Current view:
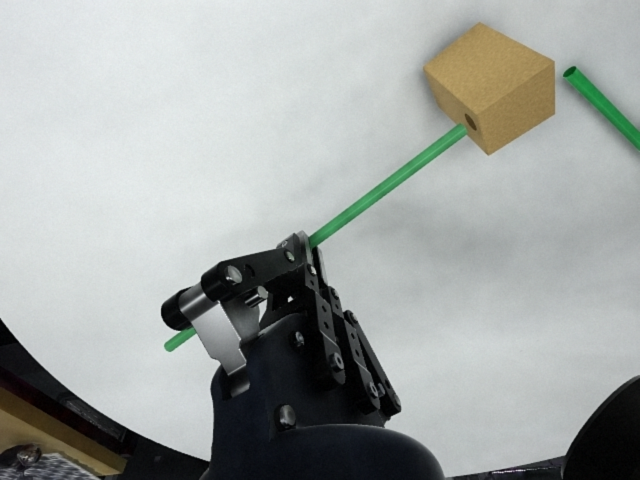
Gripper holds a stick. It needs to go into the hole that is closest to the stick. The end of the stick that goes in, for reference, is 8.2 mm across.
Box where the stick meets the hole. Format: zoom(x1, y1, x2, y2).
zoom(410, 70, 510, 170)
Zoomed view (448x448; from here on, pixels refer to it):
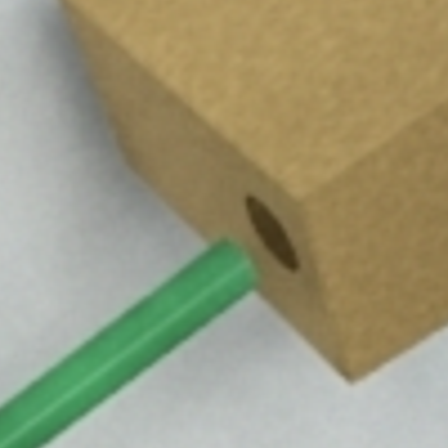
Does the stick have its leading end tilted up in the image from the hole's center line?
Yes
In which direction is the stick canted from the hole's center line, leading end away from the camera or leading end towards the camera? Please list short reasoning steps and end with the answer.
If it were straight, the stick would be seen about 78° from end-on
It's seen about 68° from end-on
Its rear end leans 78 - 68 = 10° towards the camera, so its leading end points away from the camera
=> Away
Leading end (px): (236, 264)
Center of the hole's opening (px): (271, 233)
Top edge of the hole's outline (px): (246, 195)
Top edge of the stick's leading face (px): (219, 239)
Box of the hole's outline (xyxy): [245, 195, 298, 271]
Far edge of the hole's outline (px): (261, 240)
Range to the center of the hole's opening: 20.9 cm
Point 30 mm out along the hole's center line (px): (66, 373)
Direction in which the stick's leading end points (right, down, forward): [0.79, -0.58, -0.17]
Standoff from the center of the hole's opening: 5.8 mm
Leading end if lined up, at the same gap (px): (229, 262)
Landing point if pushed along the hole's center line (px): (279, 235)
